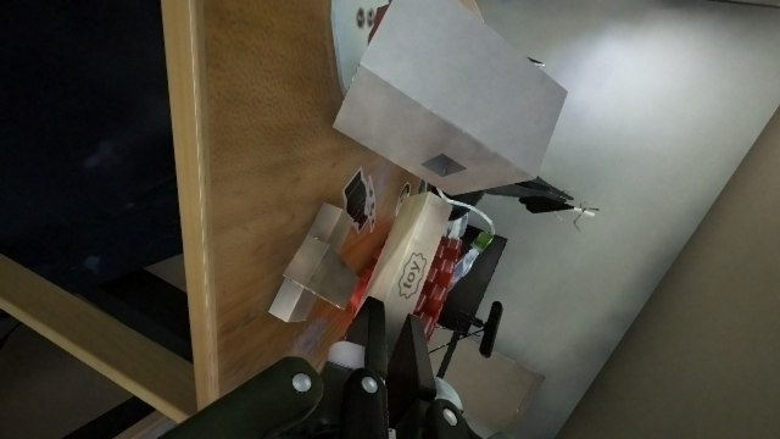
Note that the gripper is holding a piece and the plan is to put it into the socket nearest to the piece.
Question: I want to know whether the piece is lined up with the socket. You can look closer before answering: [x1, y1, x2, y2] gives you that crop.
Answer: [280, 100, 530, 350]
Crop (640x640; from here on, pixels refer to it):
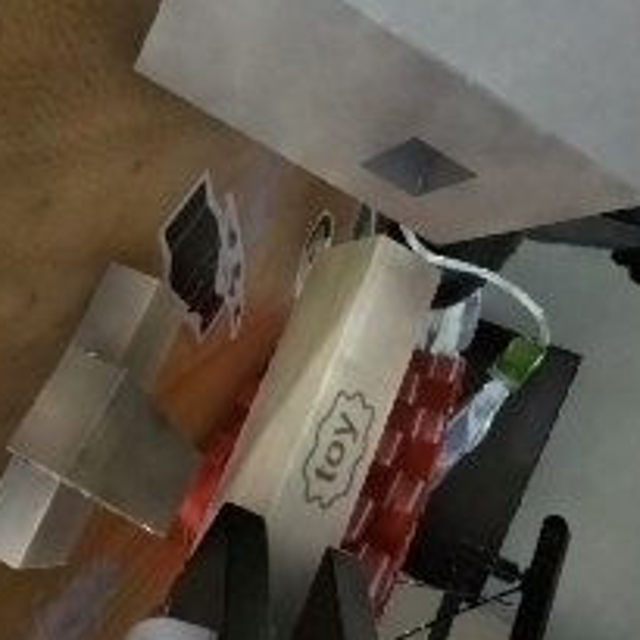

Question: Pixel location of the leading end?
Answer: (377, 258)

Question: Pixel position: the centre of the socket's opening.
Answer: (415, 169)

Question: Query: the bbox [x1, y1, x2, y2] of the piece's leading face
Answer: [317, 231, 445, 281]

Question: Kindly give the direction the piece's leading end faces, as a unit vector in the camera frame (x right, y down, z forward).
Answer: [0.38, -0.89, 0.23]

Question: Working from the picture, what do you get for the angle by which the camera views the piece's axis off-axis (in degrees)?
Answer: 71

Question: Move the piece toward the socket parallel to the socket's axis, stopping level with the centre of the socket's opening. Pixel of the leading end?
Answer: (421, 158)

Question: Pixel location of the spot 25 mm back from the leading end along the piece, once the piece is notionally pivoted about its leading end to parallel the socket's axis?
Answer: (326, 377)

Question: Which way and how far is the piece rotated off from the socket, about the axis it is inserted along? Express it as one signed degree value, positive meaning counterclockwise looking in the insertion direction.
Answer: -5°

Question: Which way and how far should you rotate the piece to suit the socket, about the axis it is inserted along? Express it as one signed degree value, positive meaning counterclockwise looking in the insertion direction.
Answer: +5°

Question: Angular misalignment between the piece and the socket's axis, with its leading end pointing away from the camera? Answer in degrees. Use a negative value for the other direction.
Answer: 4

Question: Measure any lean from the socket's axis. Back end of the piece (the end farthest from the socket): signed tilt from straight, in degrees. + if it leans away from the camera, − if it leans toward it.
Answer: -4°

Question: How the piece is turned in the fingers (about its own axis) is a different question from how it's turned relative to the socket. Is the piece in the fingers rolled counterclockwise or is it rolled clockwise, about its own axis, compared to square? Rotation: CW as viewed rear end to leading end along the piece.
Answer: Clockwise

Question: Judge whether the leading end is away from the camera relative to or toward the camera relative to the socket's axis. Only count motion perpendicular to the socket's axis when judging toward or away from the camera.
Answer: Toward

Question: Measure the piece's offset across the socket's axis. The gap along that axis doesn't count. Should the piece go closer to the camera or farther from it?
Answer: Farther
